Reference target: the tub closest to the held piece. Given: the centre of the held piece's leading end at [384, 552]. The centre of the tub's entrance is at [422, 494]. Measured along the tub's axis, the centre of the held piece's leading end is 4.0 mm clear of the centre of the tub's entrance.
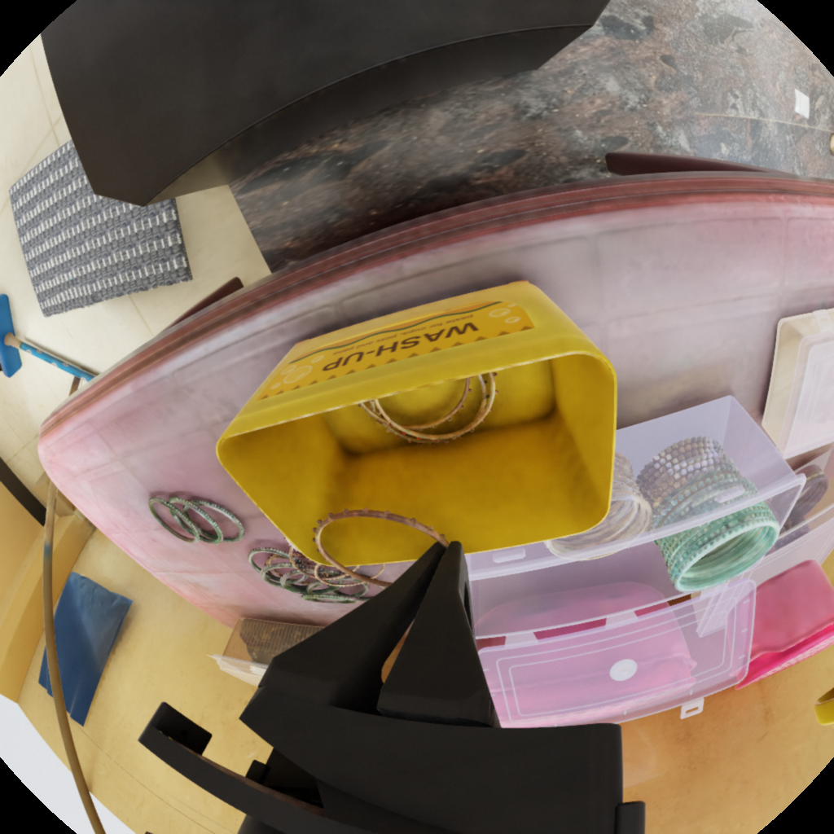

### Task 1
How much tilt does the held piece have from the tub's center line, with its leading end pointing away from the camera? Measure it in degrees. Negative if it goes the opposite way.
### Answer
0

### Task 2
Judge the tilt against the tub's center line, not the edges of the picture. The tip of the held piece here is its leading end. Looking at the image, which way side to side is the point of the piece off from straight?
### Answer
Right

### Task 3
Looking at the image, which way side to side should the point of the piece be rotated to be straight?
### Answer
Left

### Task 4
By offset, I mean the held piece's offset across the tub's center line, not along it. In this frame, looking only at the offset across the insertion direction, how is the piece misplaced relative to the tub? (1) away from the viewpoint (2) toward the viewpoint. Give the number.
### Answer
1

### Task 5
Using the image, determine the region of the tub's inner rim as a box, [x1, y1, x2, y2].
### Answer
[206, 342, 613, 567]

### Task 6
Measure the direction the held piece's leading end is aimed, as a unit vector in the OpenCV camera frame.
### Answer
[0.15, -0.61, 0.78]

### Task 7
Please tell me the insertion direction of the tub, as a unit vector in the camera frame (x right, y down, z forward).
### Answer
[0.05, -0.62, 0.78]

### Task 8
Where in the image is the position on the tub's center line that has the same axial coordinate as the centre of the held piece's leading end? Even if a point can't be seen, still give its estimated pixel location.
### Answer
[421, 504]

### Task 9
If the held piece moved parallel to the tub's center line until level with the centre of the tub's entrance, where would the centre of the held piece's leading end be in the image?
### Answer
[385, 543]
